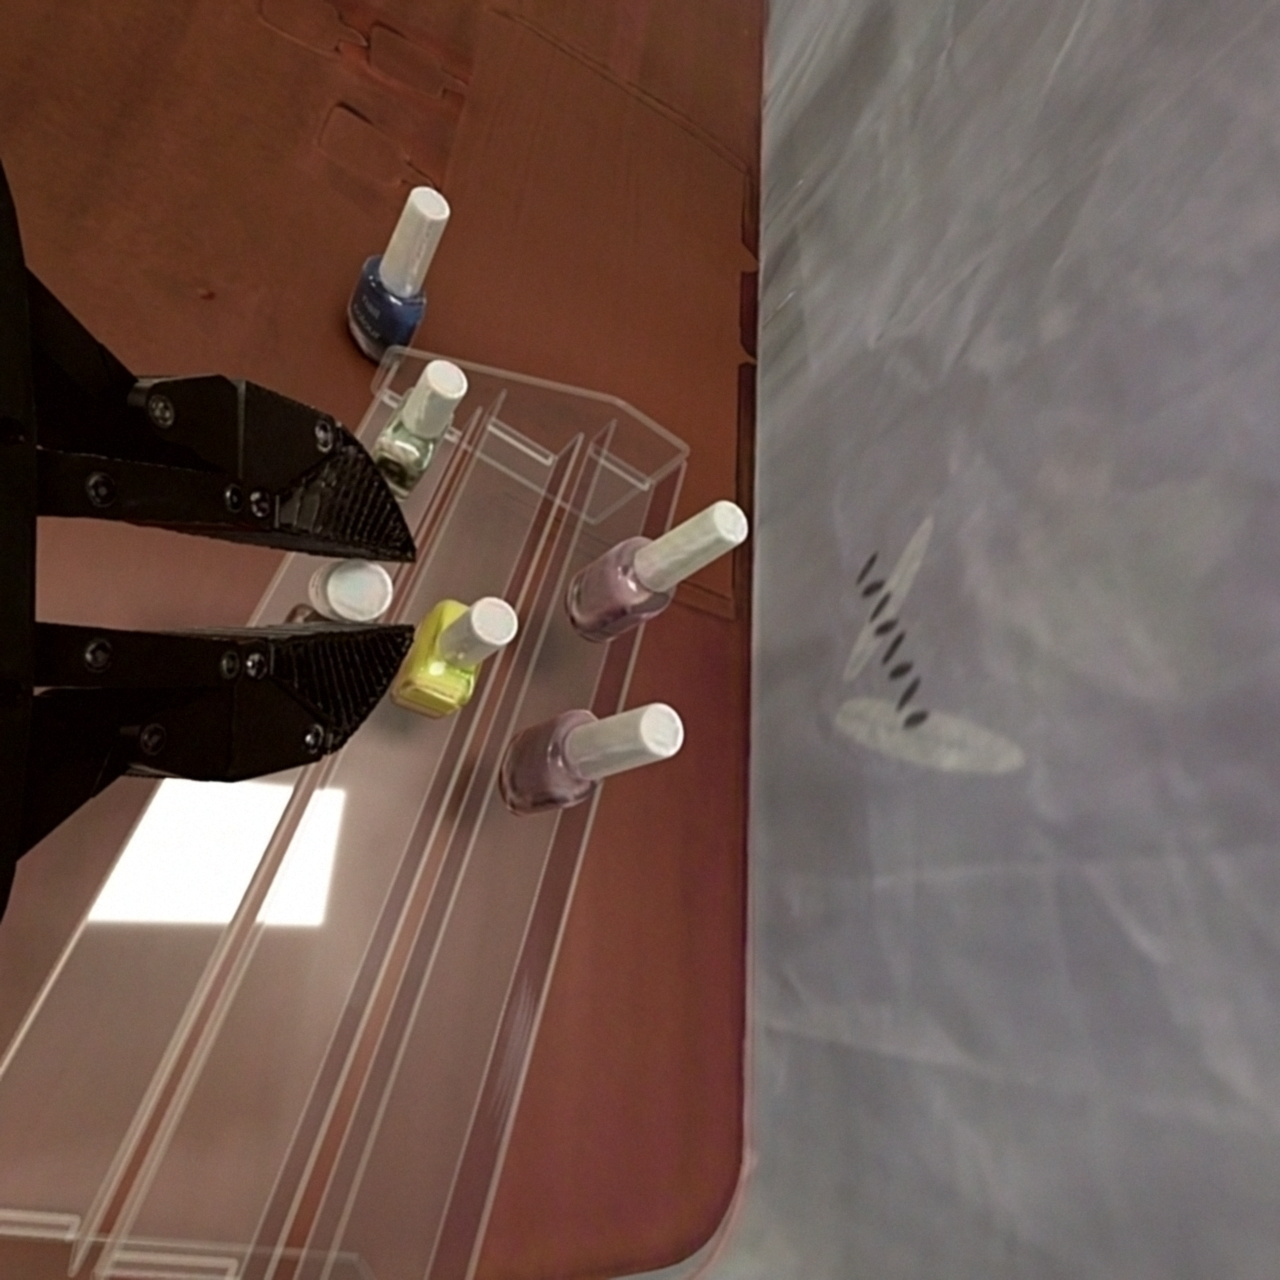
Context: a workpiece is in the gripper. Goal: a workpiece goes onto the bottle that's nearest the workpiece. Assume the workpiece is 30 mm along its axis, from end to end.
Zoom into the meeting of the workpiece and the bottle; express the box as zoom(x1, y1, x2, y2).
zoom(240, 510, 420, 690)
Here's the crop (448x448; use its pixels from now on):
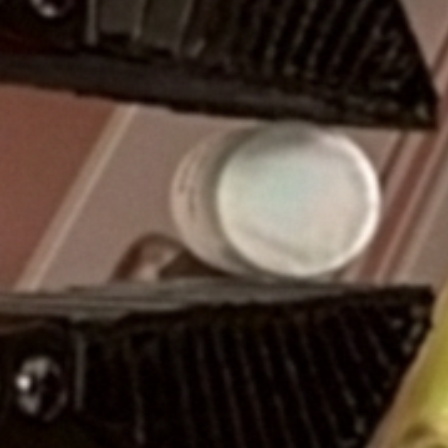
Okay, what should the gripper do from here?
Swing the workpiece's rear end 20° up in the image, pivoting on its bottom. Move the workpiece 0.5 mm right and 3.4 mm down in the image. Then guide it straight on.
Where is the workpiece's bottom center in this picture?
(249, 201)
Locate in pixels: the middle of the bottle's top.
(208, 292)
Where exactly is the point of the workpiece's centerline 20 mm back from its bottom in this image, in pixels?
(280, 201)
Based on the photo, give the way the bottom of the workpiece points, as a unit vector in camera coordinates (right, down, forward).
[-0.52, -0.06, 0.85]
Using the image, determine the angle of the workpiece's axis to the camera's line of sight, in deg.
8
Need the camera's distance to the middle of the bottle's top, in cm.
23.7 cm
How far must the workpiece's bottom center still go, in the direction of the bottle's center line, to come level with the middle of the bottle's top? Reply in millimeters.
23.6 mm
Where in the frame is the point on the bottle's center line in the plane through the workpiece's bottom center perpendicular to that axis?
(250, 231)
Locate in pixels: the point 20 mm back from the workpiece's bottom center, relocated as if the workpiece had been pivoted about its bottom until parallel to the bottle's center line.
(291, 137)
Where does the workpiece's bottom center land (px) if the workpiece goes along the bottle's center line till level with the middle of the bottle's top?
(208, 265)
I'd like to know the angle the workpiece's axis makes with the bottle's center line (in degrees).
20
